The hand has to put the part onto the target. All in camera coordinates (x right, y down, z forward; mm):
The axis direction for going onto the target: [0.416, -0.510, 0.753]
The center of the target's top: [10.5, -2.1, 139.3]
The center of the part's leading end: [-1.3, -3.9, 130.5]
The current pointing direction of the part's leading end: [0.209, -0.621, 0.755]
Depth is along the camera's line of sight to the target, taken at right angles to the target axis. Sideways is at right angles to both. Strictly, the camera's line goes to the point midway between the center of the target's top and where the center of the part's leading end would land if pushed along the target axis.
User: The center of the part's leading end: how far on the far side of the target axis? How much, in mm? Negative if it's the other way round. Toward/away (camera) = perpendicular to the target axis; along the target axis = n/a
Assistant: -1.5
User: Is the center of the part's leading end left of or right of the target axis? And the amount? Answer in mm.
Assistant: Left, 10.2 mm
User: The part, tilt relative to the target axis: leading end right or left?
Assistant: Left
